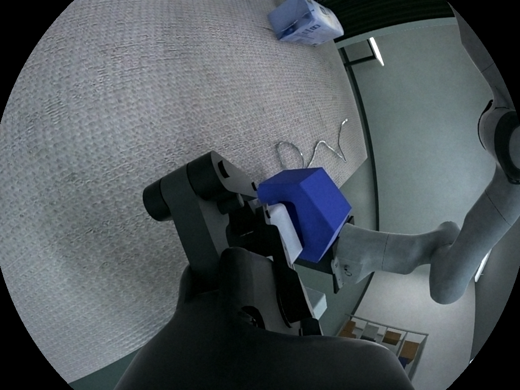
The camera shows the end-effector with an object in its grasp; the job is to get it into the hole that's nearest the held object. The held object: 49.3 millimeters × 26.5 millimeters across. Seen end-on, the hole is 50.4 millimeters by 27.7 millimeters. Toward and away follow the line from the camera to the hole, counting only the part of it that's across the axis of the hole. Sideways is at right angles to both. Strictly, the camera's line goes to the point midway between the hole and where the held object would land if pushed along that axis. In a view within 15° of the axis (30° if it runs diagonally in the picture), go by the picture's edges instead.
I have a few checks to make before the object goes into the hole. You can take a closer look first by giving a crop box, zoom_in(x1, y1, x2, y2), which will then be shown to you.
zoom_in(230, 160, 330, 260)
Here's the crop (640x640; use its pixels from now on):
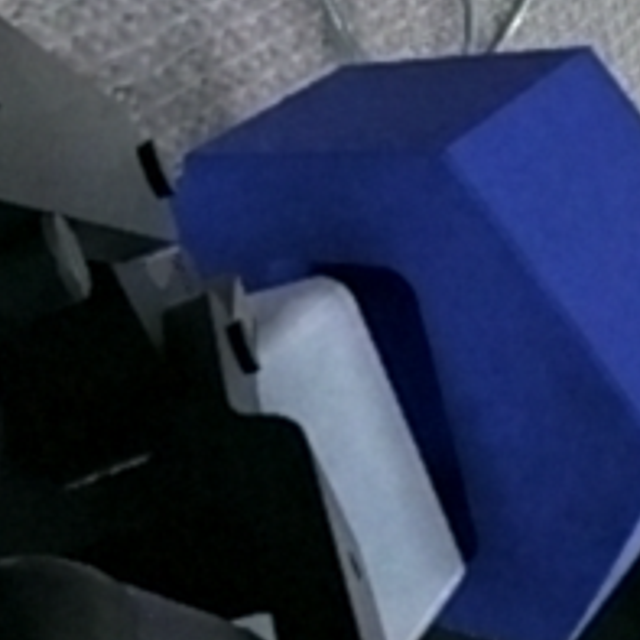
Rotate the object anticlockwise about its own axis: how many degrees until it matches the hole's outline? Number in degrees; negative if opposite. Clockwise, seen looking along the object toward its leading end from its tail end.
-11
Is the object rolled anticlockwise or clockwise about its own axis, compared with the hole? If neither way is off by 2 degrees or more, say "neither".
anticlockwise
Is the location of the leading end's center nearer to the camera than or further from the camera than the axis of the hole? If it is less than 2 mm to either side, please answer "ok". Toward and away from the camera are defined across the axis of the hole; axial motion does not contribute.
nearer
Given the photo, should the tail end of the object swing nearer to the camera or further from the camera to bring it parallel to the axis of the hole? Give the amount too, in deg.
further, 10 degrees
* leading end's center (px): (333, 448)
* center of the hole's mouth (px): (374, 415)
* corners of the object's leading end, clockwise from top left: (194, 308), (341, 270), (472, 587), (324, 594)
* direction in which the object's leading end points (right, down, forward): [0.57, -0.36, 0.74]
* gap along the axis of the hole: 11 mm
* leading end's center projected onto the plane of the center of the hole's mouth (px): (380, 406)
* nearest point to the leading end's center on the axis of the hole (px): (326, 457)
